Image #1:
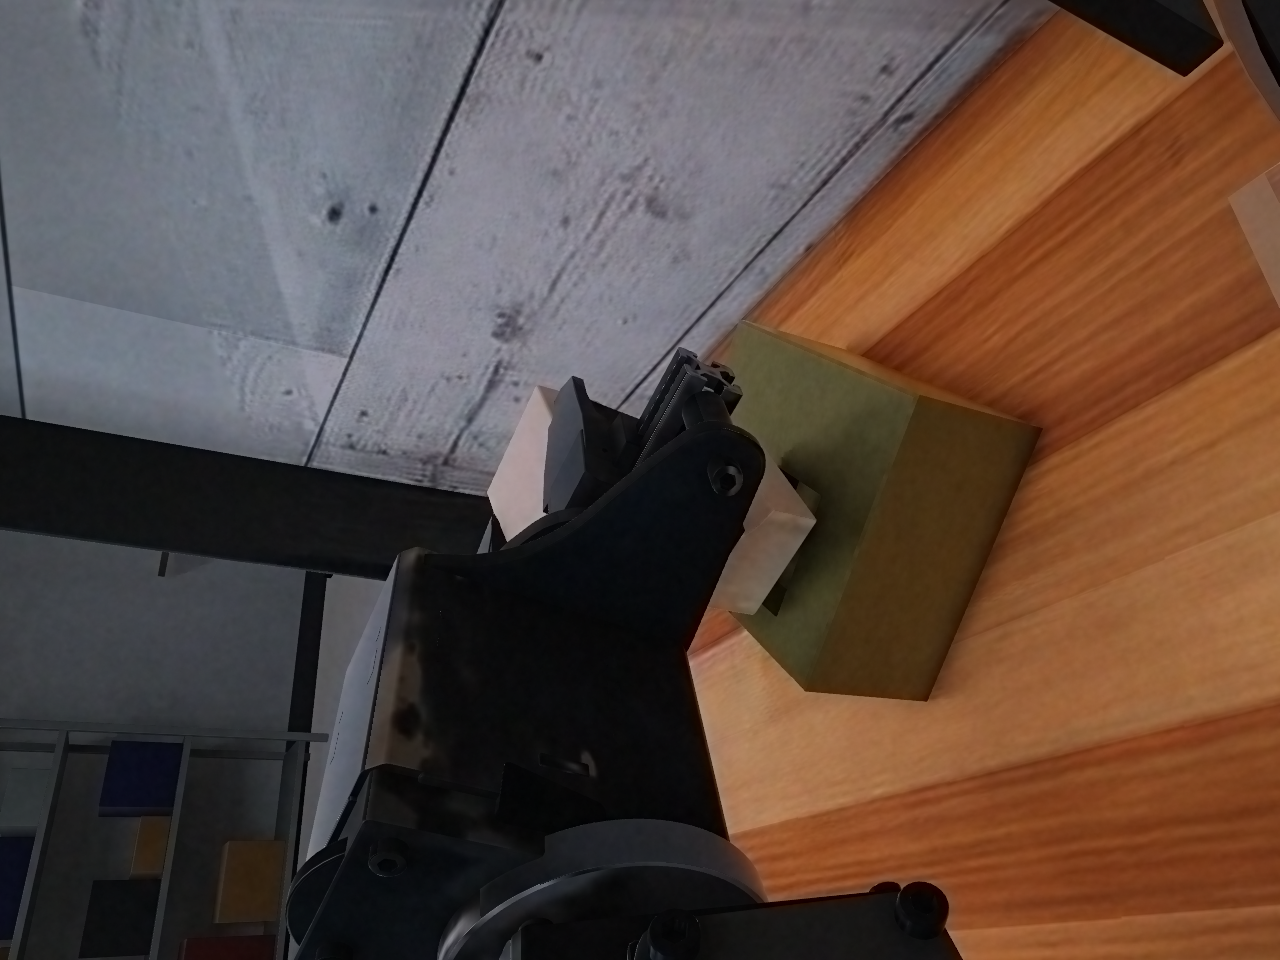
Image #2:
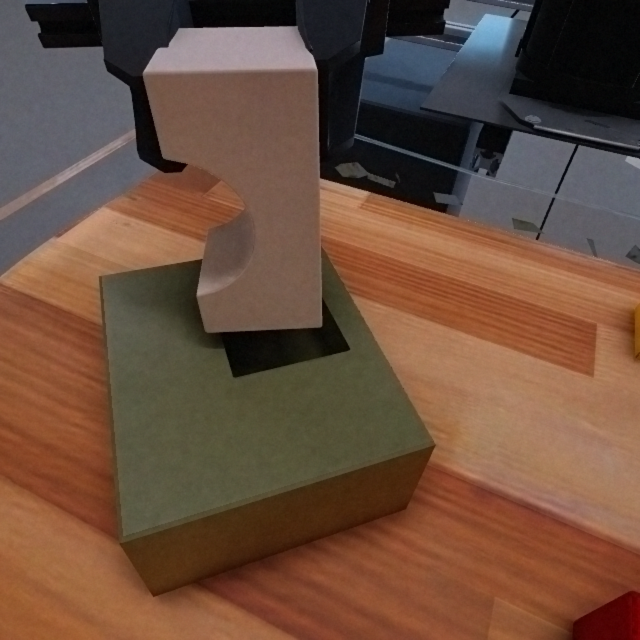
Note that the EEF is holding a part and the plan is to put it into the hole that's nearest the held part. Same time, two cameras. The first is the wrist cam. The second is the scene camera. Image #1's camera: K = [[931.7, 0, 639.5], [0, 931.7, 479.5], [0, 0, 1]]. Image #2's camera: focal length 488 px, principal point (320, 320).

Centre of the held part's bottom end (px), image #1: (759, 530)
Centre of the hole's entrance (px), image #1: (766, 532)
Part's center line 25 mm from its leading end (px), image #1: (673, 513)
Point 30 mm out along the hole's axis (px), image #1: (661, 514)
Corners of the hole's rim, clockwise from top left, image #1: (757, 452), (821, 495), (775, 619), (718, 564)
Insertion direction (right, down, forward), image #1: [0.88, 0.17, 0.44]
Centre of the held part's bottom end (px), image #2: (264, 294)
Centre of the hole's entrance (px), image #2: (277, 322)
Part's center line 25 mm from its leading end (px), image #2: (256, 216)
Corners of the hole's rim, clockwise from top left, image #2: (209, 296), (312, 276), (350, 350), (233, 378)
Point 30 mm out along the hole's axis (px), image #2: (277, 235)
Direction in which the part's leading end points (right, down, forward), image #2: [0.00, 0.73, 0.69]
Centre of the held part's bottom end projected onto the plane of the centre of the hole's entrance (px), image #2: (265, 310)
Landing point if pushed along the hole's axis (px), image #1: (780, 534)
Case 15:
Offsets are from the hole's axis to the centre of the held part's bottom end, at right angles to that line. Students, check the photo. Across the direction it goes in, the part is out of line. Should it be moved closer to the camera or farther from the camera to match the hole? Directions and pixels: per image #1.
Farther
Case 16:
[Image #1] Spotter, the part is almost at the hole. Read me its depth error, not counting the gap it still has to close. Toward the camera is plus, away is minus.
+6.0 mm
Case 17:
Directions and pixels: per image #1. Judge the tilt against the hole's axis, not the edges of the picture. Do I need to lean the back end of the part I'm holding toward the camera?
No.
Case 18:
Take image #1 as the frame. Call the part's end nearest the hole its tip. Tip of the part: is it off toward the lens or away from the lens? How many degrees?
Away from the lens, 4°
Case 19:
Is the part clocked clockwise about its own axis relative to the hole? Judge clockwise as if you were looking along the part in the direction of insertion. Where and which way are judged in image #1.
Yes
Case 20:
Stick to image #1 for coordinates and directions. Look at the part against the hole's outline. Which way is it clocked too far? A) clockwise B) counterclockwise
A
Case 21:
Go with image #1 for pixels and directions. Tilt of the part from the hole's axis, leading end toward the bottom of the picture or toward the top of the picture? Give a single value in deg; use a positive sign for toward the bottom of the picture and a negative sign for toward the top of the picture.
1
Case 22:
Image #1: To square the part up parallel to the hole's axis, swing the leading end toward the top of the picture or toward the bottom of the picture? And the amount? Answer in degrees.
1° up
